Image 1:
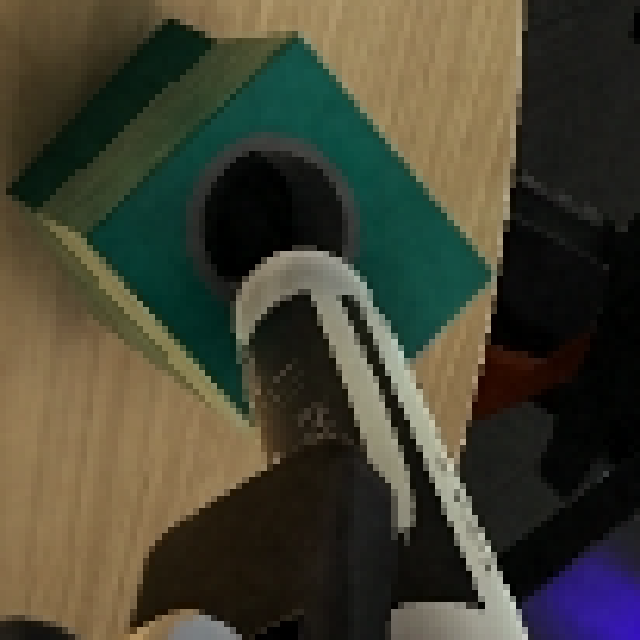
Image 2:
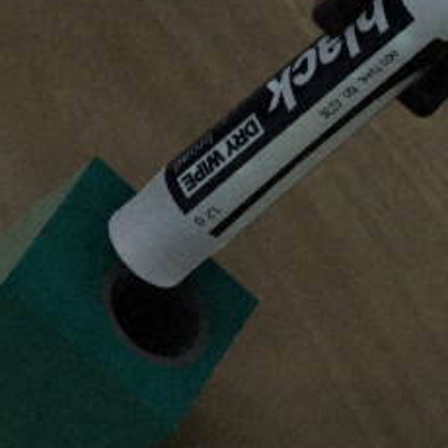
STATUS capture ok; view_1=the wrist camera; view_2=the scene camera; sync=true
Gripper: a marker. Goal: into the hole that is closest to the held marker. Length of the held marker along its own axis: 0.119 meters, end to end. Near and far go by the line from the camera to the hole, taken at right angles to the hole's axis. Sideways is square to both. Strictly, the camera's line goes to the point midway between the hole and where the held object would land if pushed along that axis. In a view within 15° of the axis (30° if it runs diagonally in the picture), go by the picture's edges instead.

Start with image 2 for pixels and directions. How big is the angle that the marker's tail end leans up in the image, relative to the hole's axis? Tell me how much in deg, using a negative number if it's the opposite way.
3
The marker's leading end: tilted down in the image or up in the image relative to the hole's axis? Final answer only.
Down
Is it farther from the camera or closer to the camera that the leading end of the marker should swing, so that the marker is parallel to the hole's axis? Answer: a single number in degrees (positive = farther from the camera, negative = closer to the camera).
17
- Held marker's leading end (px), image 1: (304, 314)
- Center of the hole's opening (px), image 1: (276, 224)
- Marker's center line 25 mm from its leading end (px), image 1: (330, 392)
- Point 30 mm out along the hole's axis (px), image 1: (367, 251)
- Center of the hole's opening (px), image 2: (155, 311)
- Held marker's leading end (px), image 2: (143, 250)
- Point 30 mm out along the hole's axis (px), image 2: (236, 251)
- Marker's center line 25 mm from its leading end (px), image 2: (227, 178)
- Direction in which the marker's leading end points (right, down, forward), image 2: [-0.58, 0.55, 0.60]
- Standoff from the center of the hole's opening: 5 mm
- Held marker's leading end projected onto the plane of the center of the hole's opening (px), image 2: (131, 259)
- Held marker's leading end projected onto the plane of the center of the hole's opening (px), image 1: (292, 308)
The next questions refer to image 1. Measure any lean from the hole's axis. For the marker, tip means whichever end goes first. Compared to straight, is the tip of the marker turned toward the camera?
No
